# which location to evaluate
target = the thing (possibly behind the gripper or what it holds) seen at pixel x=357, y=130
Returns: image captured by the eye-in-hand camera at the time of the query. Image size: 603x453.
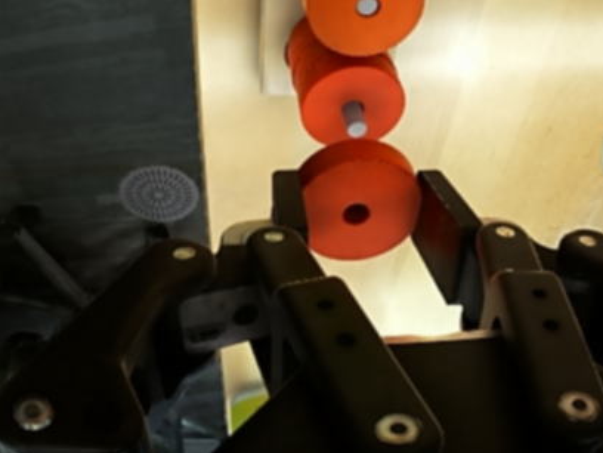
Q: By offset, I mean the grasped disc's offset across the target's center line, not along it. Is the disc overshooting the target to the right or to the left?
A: left
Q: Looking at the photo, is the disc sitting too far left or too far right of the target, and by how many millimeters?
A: Too far left, 6.2 mm
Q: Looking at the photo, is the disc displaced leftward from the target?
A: Yes
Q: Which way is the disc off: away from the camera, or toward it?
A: toward
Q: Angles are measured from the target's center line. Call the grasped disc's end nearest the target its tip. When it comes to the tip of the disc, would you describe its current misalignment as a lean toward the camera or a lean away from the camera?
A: Away
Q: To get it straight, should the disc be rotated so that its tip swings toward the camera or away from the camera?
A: Toward the camera
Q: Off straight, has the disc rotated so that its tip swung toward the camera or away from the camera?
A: Away from the camera
